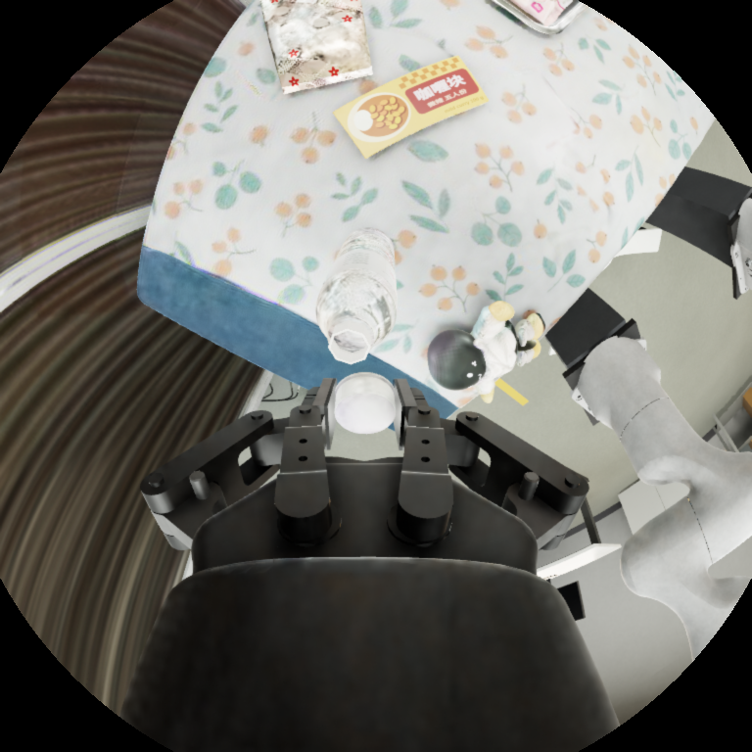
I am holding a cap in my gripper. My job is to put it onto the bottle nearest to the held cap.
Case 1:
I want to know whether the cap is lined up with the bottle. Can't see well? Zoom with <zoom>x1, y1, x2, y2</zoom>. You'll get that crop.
<zoom>320, 280, 480, 440</zoom>
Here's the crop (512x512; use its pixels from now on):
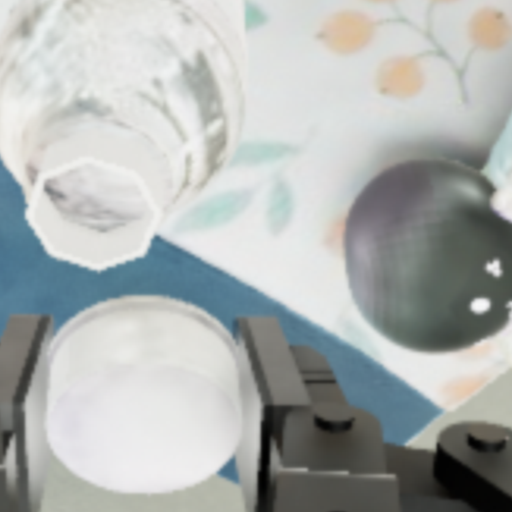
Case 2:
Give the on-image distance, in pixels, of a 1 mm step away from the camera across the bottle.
4.4
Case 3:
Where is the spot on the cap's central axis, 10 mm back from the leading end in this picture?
[143, 415]
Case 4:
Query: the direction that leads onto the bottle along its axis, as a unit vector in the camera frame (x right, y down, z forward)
[0.03, -0.64, 0.77]
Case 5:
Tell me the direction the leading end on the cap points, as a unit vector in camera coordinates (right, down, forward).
[-0.03, -0.64, 0.77]
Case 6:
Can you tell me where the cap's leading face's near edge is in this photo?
[156, 295]
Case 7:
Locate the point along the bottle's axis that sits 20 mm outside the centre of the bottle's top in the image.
[80, 281]
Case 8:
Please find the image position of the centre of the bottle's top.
[92, 215]
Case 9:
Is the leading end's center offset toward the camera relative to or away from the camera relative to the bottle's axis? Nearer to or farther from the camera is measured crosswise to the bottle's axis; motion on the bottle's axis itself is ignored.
Away
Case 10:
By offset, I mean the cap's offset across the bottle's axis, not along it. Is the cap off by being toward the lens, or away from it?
Away from the lens, 4.1 mm.
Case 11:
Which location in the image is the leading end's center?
[143, 370]
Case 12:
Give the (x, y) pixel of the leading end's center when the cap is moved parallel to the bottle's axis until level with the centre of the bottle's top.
[155, 242]
